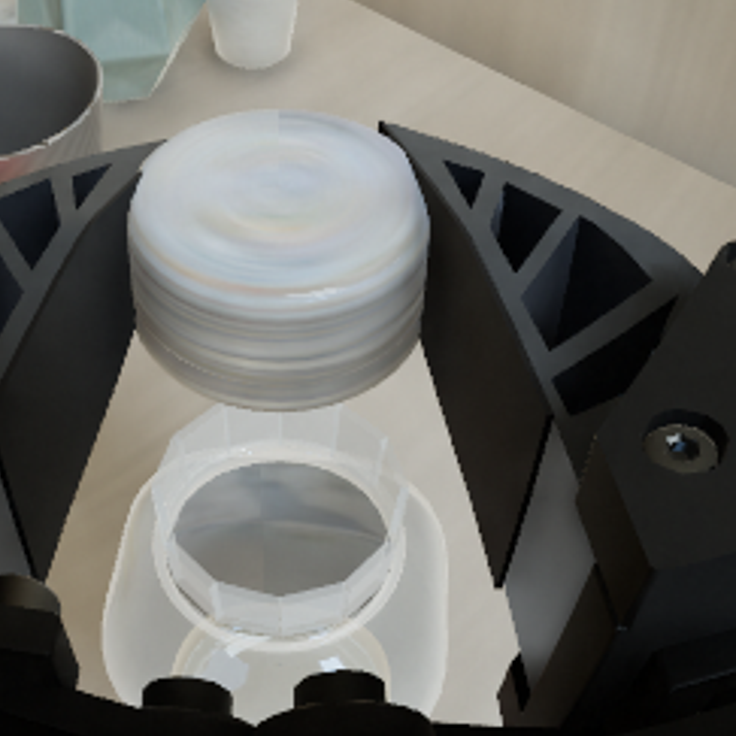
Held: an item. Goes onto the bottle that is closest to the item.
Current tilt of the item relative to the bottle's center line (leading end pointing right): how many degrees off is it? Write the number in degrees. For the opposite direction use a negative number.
+0.3
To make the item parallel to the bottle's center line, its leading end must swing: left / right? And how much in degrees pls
Left, 0.3 deg
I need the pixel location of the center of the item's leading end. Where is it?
(279, 299)
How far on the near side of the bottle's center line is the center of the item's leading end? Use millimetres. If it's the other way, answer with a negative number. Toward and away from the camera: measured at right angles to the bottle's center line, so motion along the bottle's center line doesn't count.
-22
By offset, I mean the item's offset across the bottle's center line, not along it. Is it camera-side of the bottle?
No.
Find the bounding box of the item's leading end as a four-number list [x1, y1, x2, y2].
[132, 207, 427, 415]
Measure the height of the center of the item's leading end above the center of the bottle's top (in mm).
17 mm
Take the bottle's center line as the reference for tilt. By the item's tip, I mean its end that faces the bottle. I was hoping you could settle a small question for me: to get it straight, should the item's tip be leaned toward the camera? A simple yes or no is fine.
No
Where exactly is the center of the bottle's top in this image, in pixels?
(279, 491)
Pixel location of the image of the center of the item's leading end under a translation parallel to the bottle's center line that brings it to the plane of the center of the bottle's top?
(279, 365)
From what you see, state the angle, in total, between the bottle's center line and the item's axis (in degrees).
5.0 deg
